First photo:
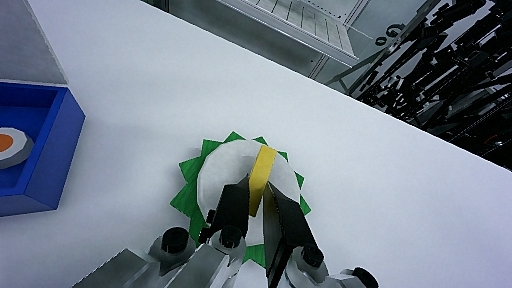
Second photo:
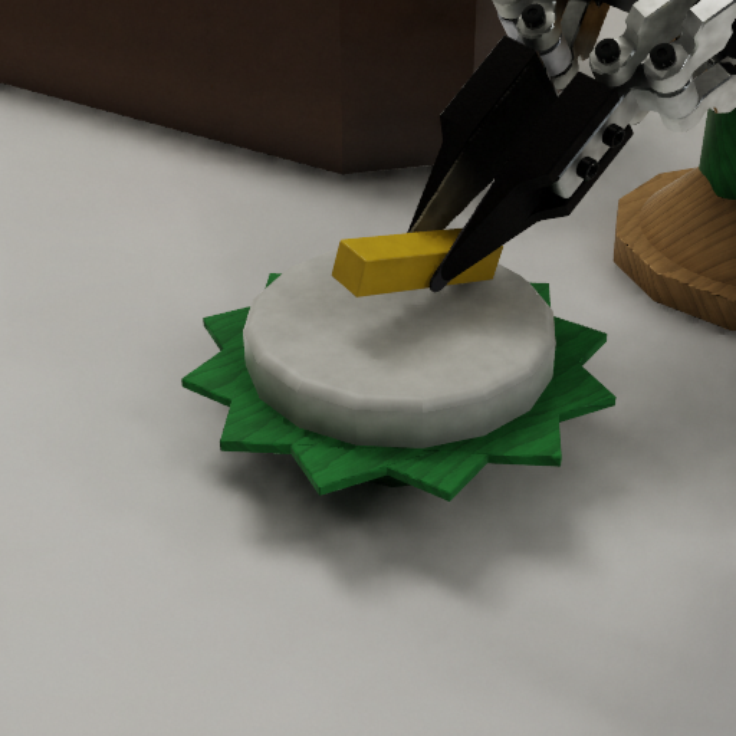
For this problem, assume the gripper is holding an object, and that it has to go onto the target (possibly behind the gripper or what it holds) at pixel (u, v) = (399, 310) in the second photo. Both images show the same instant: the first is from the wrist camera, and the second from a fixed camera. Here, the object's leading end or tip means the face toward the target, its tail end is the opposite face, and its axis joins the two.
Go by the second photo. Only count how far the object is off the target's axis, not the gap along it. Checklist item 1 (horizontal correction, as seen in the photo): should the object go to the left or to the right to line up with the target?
Left

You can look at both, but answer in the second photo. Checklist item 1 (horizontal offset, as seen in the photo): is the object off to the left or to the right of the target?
Right

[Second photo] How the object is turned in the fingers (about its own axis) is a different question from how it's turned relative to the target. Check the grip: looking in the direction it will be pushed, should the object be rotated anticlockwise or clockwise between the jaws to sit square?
It should be rotated anticlockwise between the jaws.

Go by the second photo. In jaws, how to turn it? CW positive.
-8°

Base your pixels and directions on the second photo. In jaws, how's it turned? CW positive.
+8°

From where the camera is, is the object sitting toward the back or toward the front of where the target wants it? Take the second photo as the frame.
back

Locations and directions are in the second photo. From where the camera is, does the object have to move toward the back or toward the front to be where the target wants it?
front

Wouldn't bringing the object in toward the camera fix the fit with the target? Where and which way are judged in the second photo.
Yes

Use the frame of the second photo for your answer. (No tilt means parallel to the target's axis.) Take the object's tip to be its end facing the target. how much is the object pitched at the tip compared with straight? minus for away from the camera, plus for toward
+4°

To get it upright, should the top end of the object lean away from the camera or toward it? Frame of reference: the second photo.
toward

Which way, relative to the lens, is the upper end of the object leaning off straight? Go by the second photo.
Away from the lens

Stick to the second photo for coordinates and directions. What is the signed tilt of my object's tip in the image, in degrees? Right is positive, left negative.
-14°

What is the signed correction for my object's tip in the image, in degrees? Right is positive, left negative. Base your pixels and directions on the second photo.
14°

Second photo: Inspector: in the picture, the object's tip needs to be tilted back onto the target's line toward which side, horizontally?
Right
